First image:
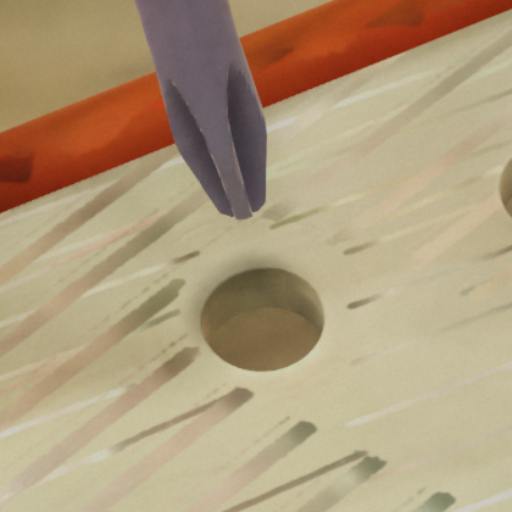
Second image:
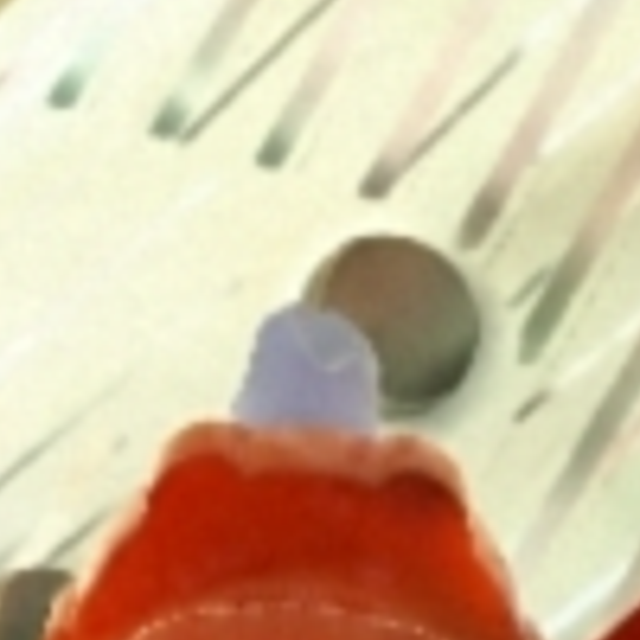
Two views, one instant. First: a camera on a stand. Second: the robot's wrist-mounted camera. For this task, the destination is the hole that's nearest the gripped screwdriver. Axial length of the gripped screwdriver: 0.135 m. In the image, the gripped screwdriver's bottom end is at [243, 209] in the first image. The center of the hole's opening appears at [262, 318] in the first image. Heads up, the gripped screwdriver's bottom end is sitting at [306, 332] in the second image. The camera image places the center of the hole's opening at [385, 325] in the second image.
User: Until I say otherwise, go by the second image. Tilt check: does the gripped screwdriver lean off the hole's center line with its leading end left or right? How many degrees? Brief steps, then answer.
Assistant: Leading end at [306, 332]
50 mm back along its center line: [300, 601]
If it were straight, that would be at [98, 439]
The difference has a component of 193.4 px right
At about 17.83 px/mm, that's 193.4 / 17.83 = 10.8 mm
Its rear end leans asin(10.8 / 50) = 12° that way, so its leading end points left
Final answer: left, 12°
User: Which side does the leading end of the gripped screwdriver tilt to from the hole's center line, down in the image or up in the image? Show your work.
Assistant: Leading end at [306, 332]
50 mm back along its center line: [300, 601]
If it were straight, that would be at [98, 439]
The difference has a component of 158.0 px down in the image
At about 18.99 px/mm, that's 158.0 / 18.99 = 8.3 mm
Its rear end leans asin(8.3 / 50) = 10° that way, so its leading end points up in the image
Final answer: up
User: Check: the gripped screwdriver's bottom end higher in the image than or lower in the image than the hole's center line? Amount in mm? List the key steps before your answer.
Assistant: Leading end at [306, 332], hole at [385, 325]
Gap along the axis ≈ 27.2 mm
Pushed straight in, it lands at [382, 292]
Its miss has a component of 33.0 px up in the image
Scale that way ≈ 12.57 px/mm
Offset = 33.0 / 12.57 = 2.6 mm
Final answer: higher, 2.6 mm
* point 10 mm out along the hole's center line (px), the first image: [257, 273]
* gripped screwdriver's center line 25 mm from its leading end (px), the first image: [192, 38]
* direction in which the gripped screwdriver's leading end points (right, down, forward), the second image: [0.04, -0.05, 1.00]
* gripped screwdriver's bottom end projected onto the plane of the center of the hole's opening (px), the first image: [258, 336]
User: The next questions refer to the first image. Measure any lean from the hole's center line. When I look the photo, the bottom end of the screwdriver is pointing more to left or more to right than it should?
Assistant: right
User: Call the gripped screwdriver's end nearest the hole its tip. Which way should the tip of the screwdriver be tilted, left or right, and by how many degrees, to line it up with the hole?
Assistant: Left, 8 degrees
